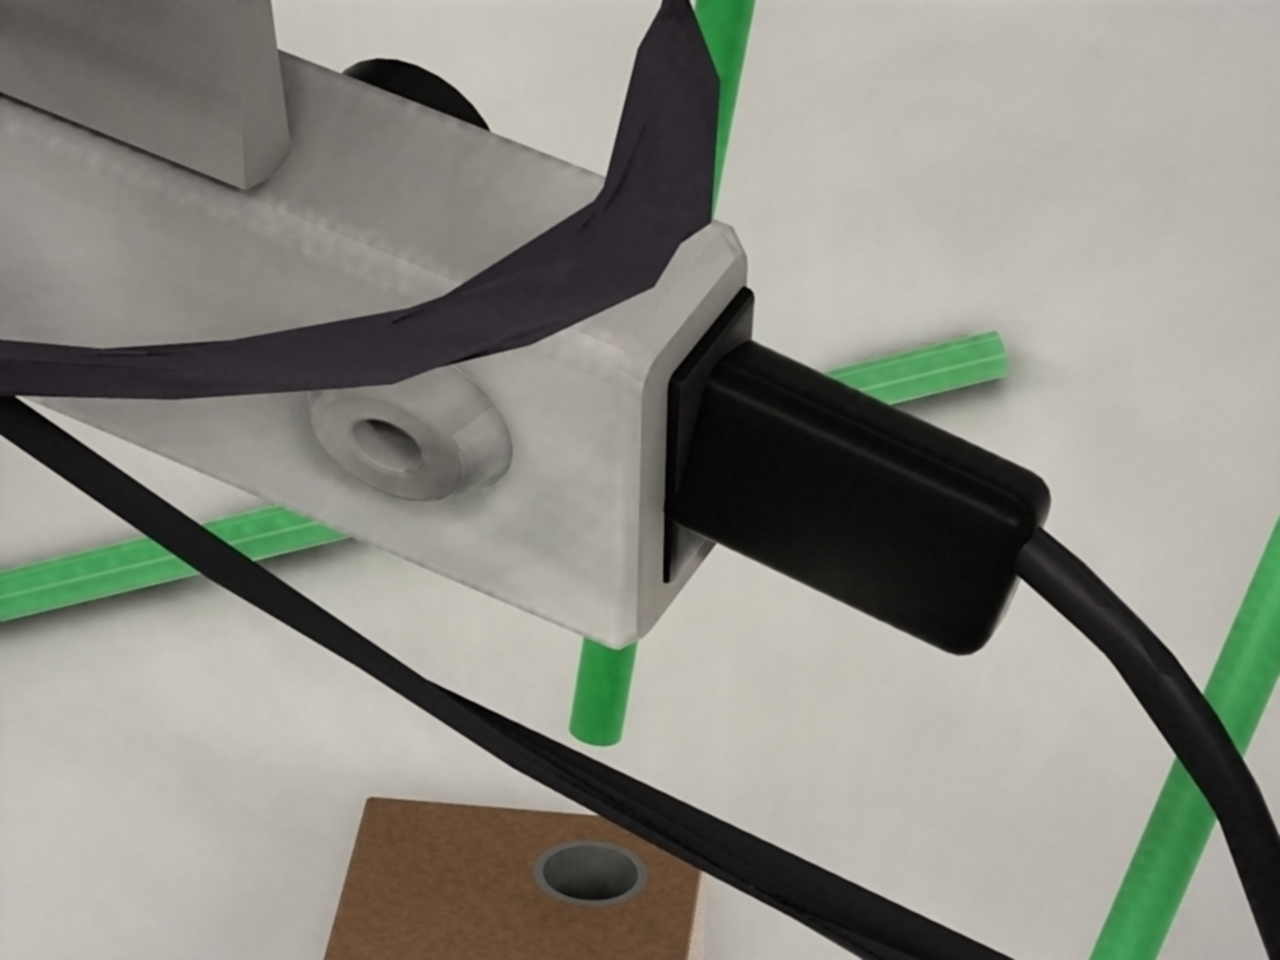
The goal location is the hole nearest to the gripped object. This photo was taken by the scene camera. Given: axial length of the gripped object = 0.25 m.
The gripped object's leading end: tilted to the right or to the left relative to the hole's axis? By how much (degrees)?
8° left

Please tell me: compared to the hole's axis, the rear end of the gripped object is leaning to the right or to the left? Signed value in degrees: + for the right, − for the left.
+8

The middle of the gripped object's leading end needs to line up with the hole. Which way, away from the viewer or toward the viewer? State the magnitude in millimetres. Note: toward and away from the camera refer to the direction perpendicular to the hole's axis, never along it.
2 mm toward

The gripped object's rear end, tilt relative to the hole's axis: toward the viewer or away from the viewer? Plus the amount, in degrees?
1° away
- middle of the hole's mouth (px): (590, 872)
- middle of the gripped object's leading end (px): (595, 731)
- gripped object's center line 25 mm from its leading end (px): (624, 577)
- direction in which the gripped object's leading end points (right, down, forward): [-0.16, 0.86, 0.48]
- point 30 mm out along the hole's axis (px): (595, 693)
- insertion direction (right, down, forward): [-0.03, 0.86, 0.50]
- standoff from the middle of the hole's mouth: 22 mm
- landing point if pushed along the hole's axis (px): (591, 863)
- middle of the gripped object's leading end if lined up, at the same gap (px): (594, 739)
